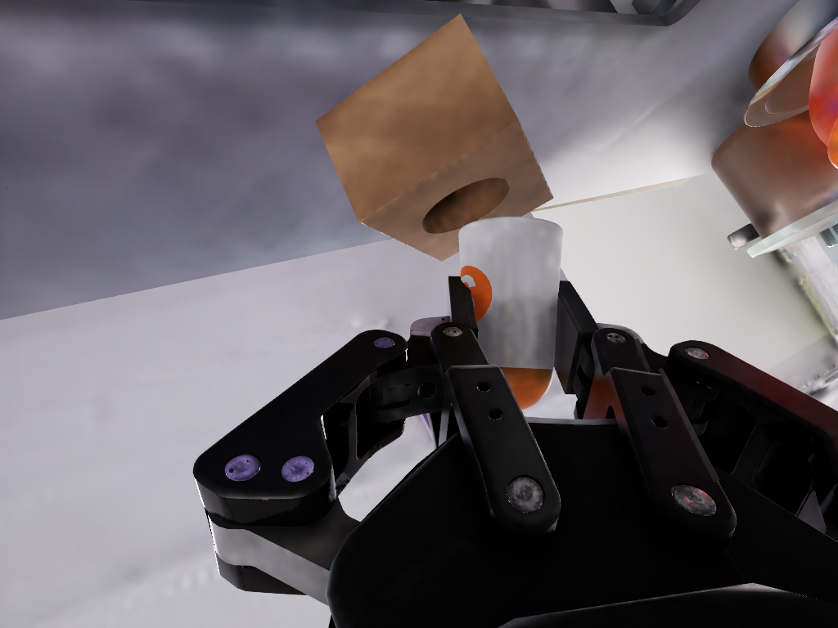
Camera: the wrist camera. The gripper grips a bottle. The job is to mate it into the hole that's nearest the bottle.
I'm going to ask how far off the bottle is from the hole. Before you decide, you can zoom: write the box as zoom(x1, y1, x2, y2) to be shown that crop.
zoom(430, 60, 800, 430)
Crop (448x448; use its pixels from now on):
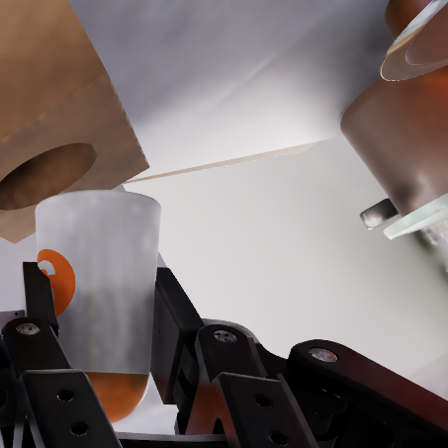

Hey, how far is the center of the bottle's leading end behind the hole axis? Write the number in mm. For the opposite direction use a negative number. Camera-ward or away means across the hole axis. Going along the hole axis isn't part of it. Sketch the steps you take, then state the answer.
Leading end at [97, 208], hole at [43, 178]
Gap along the axis ≈ 20.3 mm
Pushed straight in, it lands at [66, 148]
Its miss has a component of 16.1 px toward the viewer
Scale that way ≈ 1.29 px/mm
Offset = 16.1 / 1.29 = 12.5 mm
Answer: -12.5

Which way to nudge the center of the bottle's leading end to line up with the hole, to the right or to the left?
Left
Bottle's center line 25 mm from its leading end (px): [95, 296]
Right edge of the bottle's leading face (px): [161, 205]
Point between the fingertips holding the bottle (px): [90, 296]
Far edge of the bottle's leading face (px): [102, 224]
